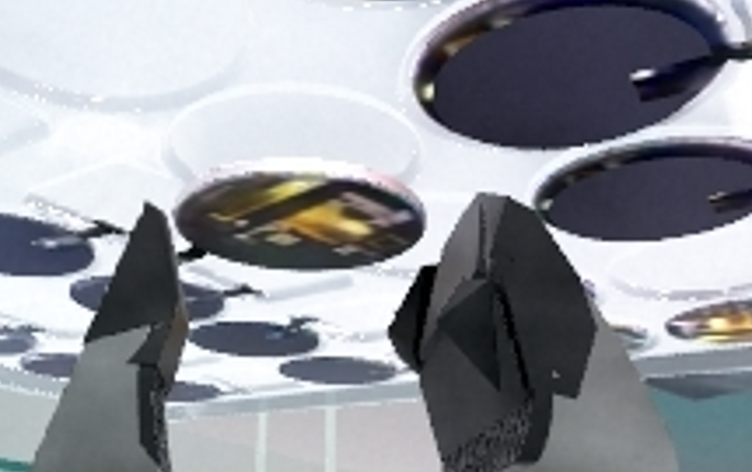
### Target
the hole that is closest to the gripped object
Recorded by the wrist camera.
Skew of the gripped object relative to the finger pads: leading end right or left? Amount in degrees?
Can't tell exactly from this view: probably between 13.0° left and 24.0° right. A closer look or another angle would help.

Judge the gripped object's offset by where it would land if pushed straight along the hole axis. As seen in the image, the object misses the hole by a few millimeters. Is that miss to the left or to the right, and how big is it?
To the right, 1 mm

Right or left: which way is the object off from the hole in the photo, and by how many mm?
Right, 1 mm

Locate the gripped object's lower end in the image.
[298, 213]

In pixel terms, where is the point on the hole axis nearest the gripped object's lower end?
[291, 211]

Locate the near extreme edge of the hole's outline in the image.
[294, 92]

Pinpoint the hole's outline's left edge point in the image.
[163, 157]

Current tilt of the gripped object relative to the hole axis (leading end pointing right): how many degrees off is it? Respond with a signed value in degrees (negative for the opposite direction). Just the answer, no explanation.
0.0

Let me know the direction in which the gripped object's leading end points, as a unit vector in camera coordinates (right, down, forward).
[0.04, -0.83, 0.56]

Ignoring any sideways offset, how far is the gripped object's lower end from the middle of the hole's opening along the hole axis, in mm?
10 mm

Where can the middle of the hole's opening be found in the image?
[292, 161]

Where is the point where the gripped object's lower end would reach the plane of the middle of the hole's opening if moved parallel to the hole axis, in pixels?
[300, 164]

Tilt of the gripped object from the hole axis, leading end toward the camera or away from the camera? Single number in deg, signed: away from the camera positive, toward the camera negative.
+0.2
